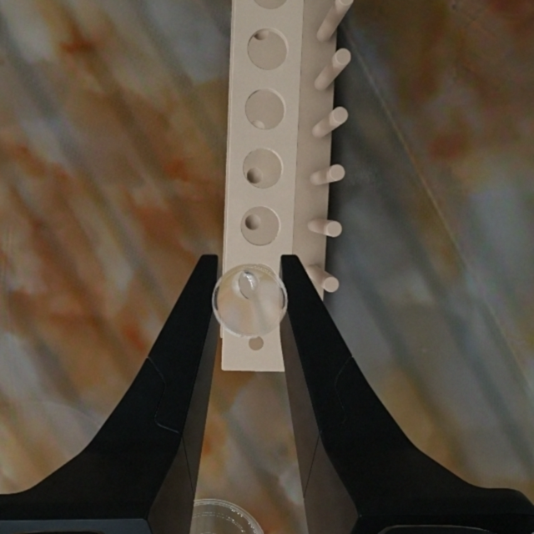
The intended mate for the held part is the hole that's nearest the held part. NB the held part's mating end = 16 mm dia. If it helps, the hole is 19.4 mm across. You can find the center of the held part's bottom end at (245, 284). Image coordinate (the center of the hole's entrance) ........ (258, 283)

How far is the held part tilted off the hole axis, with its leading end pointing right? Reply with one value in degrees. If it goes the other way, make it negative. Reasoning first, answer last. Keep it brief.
Leading end at (245, 284)
50 mm back along its center line: (246, 286)
If it were straight, that would be at (250, 299)
The difference has a component of 4.1 px left
At about 2.38 px/mm, that's 4.1 / 2.38 = 1.7 mm
Its tail end leans asin(1.7 / 50) = 2° that way, so its leading end points right
Answer: +2
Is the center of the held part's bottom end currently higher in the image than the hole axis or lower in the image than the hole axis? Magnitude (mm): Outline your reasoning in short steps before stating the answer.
Leading end at (245, 284), hole at (258, 283)
Gap along the axis ≈ 2.8 mm
Pushed straight in, it lands at (245, 283)
Its miss has a component of 0.4 px toward the bottom of the picture
Scale that way ≈ 1.97 px/mm
Offset = 0.4 / 1.97 = 0.2 mm
Answer: lower, 0.2 mm
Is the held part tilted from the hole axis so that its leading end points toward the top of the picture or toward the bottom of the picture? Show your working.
Leading end at (245, 284)
50 mm back along its center line: (246, 286)
If it were straight, that would be at (250, 299)
The difference has a component of 12.4 px toward the top of the picture
At about 2.36 px/mm, that's 12.4 / 2.36 = 5.3 mm
Its tail end leans asin(5.3 / 50) = 6° that way, so its leading end points toward the bottom of the picture
Answer: down
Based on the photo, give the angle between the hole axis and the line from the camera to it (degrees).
8°
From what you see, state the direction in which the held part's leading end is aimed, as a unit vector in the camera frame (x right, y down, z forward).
[-0.04, 0.01, 1.00]
